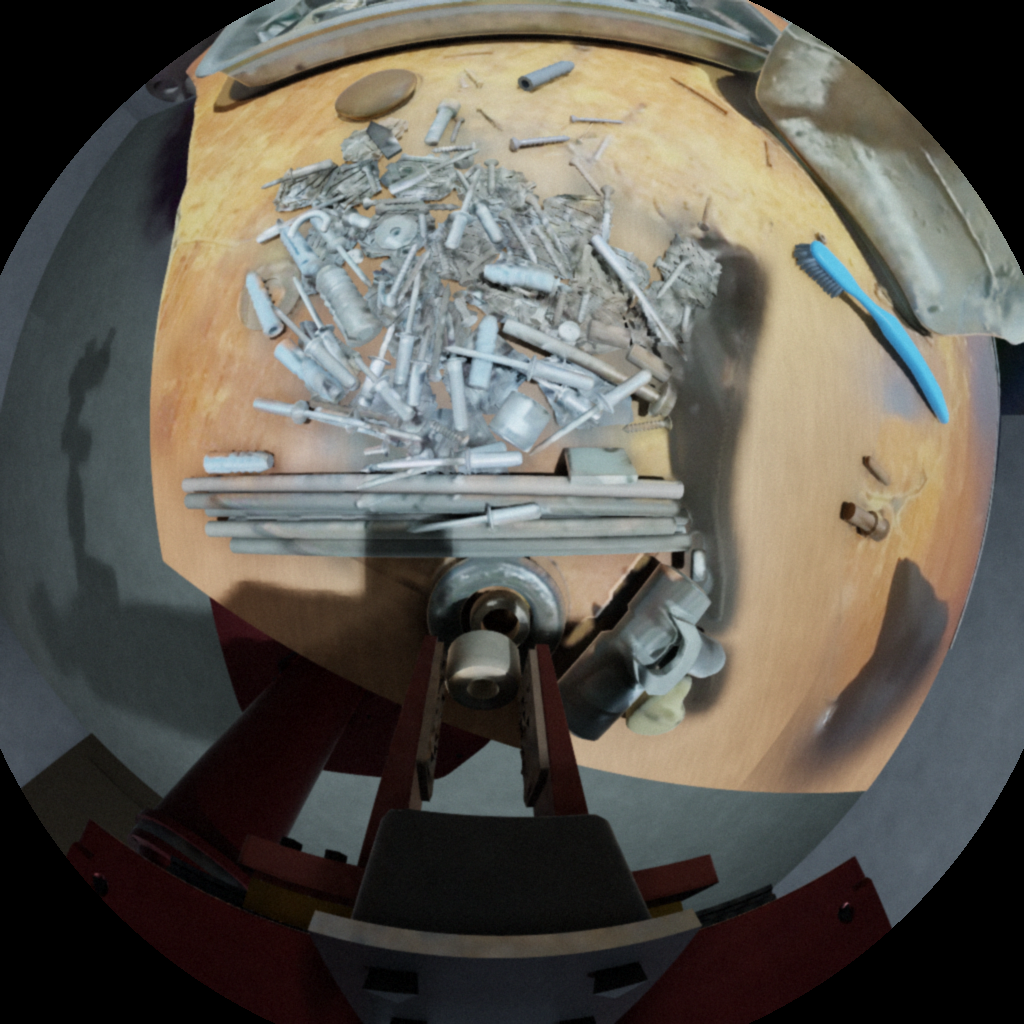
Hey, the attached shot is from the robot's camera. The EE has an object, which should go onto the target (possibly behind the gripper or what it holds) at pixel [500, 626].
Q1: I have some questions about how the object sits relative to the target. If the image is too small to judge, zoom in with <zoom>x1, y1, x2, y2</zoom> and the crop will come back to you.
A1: <zoom>420, 570, 570, 720</zoom>
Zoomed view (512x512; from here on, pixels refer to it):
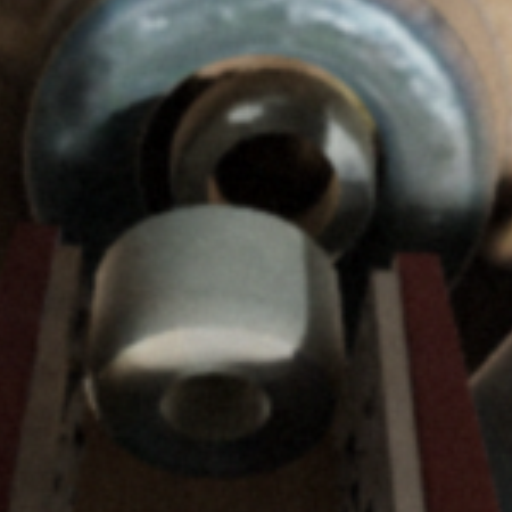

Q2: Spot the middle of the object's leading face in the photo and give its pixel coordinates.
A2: x=217, y=296

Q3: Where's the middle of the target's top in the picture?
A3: x=274, y=192

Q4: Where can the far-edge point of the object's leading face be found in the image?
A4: x=218, y=376

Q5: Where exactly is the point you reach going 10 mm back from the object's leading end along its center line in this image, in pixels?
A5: x=215, y=374

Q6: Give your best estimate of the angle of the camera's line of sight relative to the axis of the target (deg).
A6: 23°

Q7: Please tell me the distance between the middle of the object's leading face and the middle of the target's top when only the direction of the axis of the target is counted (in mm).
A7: 21 mm

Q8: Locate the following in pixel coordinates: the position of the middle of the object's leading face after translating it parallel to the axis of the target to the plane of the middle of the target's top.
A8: x=221, y=208

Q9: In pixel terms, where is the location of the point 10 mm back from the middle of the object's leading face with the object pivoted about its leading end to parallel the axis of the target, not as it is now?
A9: x=214, y=348

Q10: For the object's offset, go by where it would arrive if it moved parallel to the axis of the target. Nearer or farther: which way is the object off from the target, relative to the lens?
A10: Farther

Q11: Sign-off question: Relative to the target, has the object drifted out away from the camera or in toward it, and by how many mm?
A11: Out away from the camera, 2 mm

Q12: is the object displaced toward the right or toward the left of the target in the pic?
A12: toward the left

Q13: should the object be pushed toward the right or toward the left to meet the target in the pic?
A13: toward the right

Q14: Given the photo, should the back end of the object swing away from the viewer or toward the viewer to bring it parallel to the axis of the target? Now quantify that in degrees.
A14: toward, 17°
